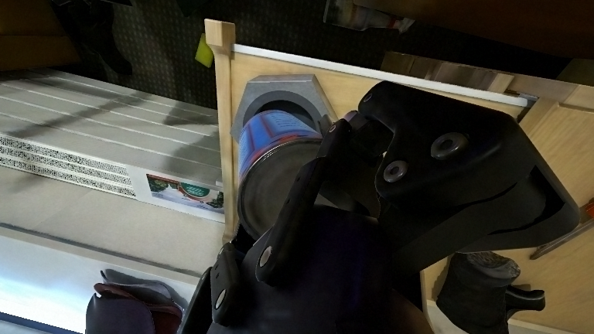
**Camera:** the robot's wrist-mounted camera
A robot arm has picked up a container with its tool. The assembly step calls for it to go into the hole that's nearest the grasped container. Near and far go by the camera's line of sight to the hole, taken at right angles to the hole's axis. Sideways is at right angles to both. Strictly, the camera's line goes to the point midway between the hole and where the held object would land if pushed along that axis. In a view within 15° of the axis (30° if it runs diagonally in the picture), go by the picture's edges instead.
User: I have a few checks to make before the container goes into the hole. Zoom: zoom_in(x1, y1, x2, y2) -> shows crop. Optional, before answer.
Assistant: zoom_in(200, 70, 360, 230)
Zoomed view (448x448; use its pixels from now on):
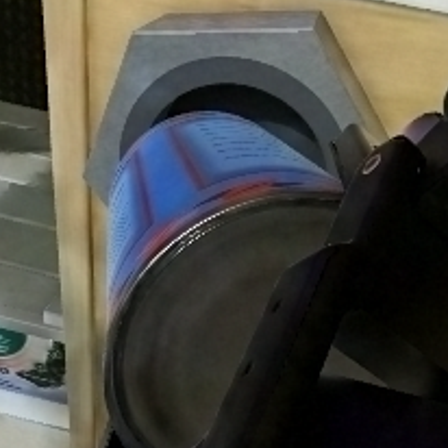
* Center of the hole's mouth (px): (233, 179)
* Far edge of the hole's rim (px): (197, 248)
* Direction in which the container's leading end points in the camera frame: [-0.25, -0.39, 0.89]
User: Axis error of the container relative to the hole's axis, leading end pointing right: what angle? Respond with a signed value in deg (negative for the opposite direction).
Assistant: -16
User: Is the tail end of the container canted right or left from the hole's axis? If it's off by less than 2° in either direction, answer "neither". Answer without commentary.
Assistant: Right
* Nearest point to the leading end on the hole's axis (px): (219, 206)
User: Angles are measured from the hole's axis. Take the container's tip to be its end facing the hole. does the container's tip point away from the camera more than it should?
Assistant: yes
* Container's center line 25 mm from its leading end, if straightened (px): (191, 241)
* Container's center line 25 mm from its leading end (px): (219, 230)
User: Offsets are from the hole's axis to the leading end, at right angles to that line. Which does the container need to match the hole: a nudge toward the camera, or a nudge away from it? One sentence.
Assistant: It needs a nudge toward the camera.
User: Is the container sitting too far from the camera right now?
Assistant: Yes
